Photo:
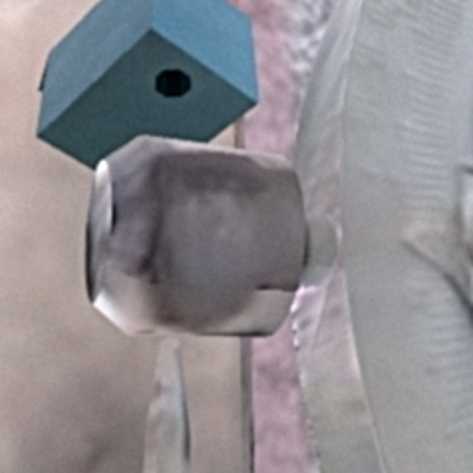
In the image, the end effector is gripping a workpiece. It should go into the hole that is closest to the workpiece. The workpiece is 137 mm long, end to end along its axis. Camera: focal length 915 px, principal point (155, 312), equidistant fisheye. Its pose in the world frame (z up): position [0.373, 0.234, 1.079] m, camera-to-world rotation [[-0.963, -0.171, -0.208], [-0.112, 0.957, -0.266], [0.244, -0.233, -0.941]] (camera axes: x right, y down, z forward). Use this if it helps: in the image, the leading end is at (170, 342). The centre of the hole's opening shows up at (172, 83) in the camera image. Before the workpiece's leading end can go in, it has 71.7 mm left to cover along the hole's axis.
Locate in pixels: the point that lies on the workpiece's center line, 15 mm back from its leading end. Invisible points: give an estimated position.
(168, 409)
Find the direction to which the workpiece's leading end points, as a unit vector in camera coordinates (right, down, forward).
[0.02, -0.84, 0.54]
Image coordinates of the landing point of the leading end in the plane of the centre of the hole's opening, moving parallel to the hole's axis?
(172, 103)
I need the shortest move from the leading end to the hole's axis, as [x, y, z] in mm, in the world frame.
[1.7, -2.3, 5.9]
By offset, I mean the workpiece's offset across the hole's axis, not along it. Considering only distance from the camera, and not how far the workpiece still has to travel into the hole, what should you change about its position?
Move it closer to the camera
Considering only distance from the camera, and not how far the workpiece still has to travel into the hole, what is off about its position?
It is too far from the camera
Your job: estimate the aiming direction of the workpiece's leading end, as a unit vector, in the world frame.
[0.01, -0.95, -0.31]
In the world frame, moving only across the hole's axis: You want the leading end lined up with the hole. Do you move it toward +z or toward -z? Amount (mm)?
5.9 mm +z
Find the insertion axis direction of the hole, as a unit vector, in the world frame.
[0.00, -0.93, -0.36]
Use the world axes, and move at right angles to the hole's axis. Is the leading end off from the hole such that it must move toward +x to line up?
Yes
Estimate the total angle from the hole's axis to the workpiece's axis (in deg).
3
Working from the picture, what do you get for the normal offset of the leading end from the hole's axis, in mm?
6.5
